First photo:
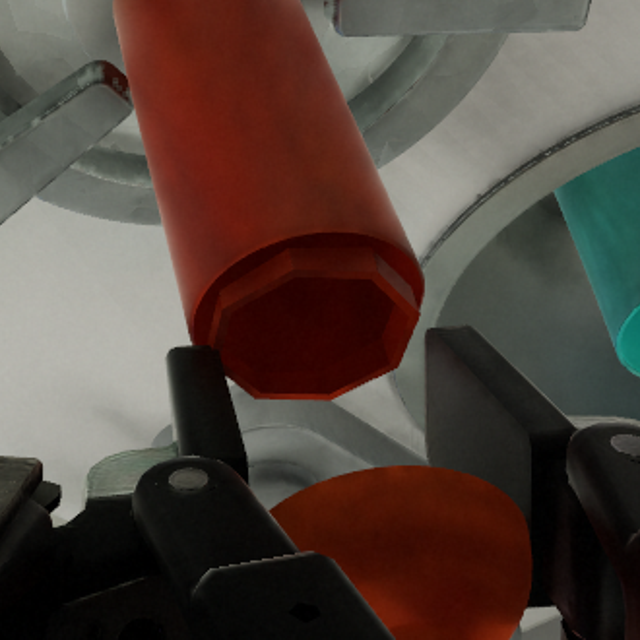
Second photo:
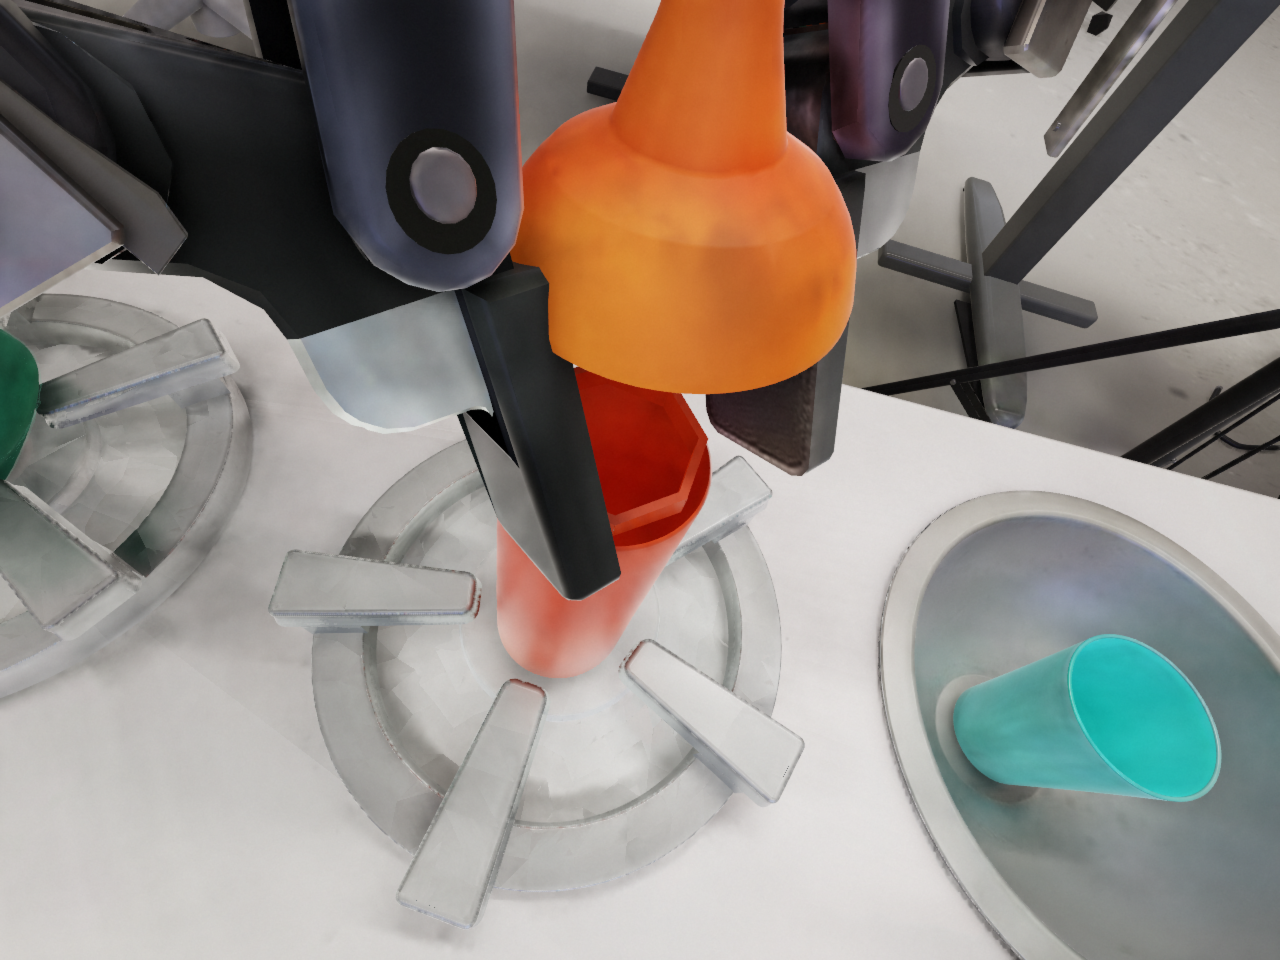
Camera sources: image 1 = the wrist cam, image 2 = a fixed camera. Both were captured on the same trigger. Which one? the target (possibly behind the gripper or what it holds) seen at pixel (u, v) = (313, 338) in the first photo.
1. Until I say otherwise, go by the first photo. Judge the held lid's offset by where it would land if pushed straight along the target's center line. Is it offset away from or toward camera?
Away
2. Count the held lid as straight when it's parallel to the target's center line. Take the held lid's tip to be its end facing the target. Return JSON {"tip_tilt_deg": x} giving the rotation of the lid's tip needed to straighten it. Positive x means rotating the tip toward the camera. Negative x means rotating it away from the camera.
{"tip_tilt_deg": 7}
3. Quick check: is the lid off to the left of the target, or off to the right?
It's off to the right.
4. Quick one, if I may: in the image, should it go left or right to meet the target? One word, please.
left
